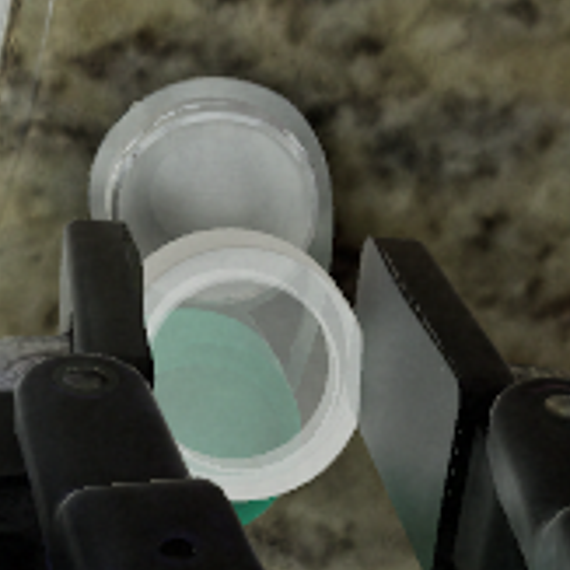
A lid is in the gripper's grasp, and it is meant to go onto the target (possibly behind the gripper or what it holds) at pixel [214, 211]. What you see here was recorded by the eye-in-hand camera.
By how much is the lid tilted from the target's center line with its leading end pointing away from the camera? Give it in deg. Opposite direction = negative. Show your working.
Leading end at [228, 356]
10 mm back along its center line: [242, 377]
If it were straight, that would be at [241, 399]
The difference has a component of 19.1 px towards the camera
At about 7.64 px/mm, that's 19.1 / 7.64 = 2.5 mm
Its back end leans asin(2.5 / 10) = 14° that way, so its leading end points away from the camera
Answer: +14
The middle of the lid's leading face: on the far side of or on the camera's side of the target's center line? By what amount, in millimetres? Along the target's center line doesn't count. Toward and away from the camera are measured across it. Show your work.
Leading end at [228, 356], target at [214, 211]
Gap along the axis ≈ 11.7 mm
Pushed straight on, it lands at [214, 312]
Its miss has a component of 96.8 px away from the camera
Scale that way ≈ 7.03 px/mm
Offset = 96.8 / 7.03 = 13.8 mm
Answer: Far side, 13.8 mm
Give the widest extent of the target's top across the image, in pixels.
213 px
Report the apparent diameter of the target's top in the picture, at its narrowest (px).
194 px
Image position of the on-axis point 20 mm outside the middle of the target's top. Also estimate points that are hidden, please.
[240, 280]
